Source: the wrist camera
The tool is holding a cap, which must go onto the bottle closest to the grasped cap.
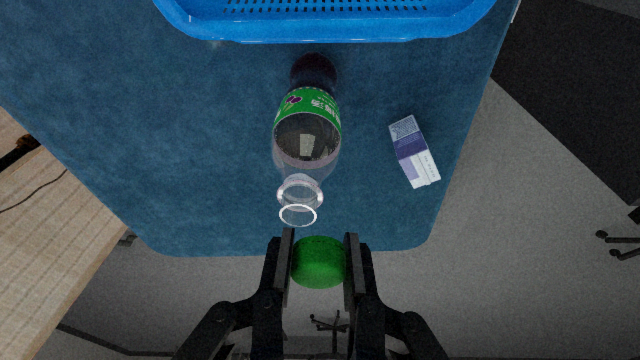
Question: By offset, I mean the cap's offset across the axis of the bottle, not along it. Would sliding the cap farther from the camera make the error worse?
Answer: No

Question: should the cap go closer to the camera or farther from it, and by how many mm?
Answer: farther from the camera, 3.2 mm

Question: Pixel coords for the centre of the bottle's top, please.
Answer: (297, 216)

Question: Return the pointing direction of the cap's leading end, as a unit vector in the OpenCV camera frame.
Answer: [0.02, -0.69, 0.72]

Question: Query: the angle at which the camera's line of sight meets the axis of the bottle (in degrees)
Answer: 53

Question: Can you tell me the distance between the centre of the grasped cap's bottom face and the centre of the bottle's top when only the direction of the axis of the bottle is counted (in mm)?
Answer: 25.8

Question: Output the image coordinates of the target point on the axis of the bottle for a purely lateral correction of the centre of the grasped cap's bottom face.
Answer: (293, 251)

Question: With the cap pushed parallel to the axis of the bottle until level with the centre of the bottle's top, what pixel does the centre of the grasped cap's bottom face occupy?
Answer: (320, 214)

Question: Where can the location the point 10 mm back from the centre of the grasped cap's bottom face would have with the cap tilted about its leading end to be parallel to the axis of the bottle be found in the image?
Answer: (318, 266)
